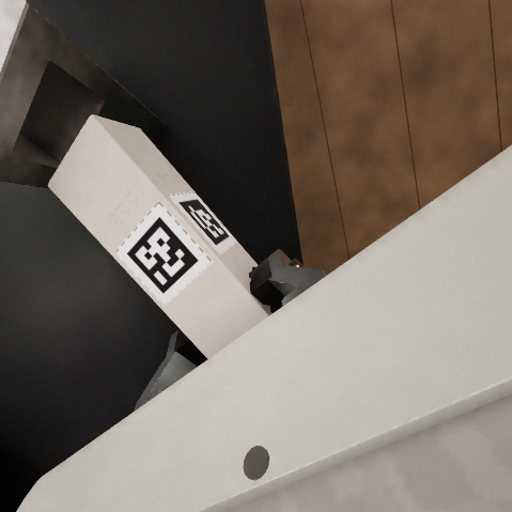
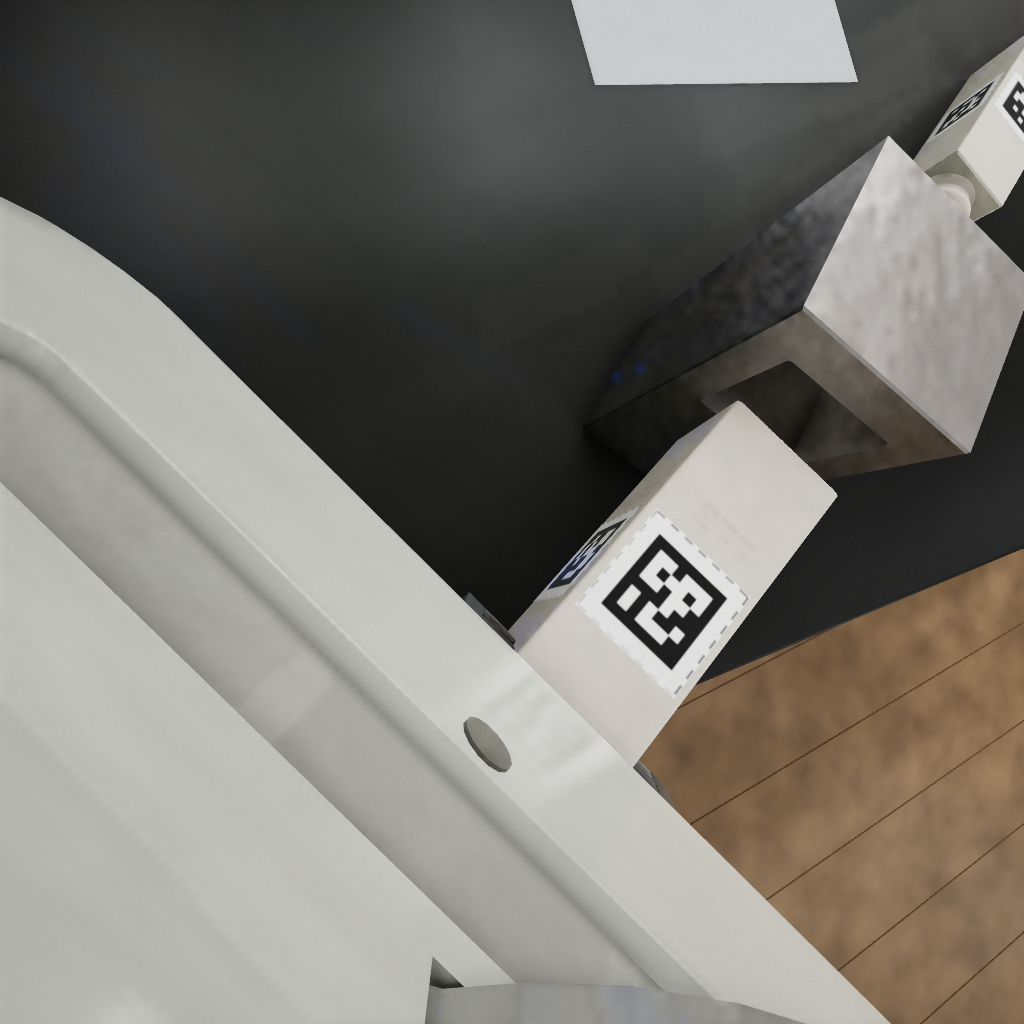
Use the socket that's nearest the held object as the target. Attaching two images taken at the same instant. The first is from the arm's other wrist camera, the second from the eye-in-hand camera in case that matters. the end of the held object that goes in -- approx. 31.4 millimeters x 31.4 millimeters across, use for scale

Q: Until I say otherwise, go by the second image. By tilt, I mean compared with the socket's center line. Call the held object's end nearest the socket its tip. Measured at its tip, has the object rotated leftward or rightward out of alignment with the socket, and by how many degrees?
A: Rightward, 11°

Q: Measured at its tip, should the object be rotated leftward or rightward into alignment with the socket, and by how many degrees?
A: Leftward, 11°

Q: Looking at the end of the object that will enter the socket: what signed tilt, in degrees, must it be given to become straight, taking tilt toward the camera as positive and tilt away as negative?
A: 5°

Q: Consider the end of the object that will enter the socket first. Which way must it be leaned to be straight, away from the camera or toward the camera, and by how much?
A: Toward the camera, 5°

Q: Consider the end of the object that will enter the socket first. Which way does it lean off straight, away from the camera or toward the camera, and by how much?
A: Away from the camera, 5°

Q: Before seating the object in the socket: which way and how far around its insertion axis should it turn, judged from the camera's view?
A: clockwise 9°

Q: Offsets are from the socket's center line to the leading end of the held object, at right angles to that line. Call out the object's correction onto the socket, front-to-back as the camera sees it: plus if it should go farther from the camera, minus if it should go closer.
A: -2 mm

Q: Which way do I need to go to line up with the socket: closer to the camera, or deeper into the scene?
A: Closer to the camera.

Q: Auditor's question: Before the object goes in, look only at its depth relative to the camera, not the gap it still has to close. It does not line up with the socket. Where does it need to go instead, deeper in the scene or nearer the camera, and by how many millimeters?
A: Nearer the camera, 2 mm

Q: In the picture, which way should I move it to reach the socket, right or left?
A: right

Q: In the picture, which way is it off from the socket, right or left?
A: left

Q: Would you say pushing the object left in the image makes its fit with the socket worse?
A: Yes
